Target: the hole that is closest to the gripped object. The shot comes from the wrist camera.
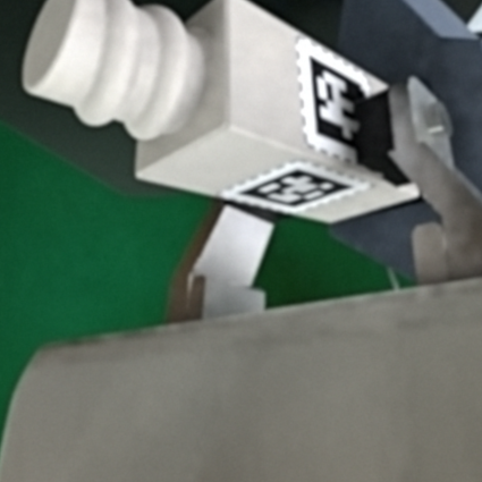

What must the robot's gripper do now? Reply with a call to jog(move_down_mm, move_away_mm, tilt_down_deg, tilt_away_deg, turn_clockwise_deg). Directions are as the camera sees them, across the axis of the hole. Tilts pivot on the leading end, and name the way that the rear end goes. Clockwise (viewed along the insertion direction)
jog(-3.3, -0.8, 12, 5, 3)
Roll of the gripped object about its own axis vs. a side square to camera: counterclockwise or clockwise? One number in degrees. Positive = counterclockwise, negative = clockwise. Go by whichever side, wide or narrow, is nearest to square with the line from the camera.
+36
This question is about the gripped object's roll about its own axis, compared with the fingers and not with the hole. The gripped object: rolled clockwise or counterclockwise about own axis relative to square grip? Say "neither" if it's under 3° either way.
neither
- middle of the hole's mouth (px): (395, 150)
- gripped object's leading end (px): (365, 159)
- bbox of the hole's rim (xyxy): [345, 75, 457, 217]
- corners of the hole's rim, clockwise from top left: (345, 115), (428, 75), (457, 193), (364, 217)
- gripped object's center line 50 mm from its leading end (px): (228, 105)
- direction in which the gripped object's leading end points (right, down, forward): [0.69, 0.26, 0.67]
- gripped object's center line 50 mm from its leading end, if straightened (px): (210, 151)
